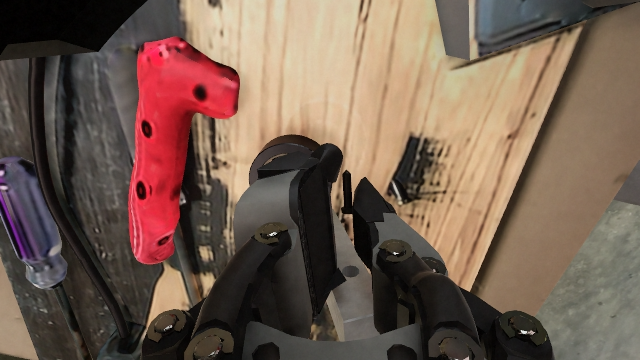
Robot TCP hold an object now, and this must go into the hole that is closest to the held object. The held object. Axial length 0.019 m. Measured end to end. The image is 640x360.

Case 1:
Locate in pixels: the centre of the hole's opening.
[350, 271]
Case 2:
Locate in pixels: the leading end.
[348, 212]
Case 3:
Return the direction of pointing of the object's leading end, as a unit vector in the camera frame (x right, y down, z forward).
[0.07, 0.97, 0.24]
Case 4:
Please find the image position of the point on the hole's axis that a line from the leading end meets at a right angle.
[347, 212]
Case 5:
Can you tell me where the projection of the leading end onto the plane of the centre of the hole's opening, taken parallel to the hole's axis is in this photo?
[351, 271]
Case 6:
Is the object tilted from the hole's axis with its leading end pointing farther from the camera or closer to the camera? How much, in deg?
Closer, 10 deg
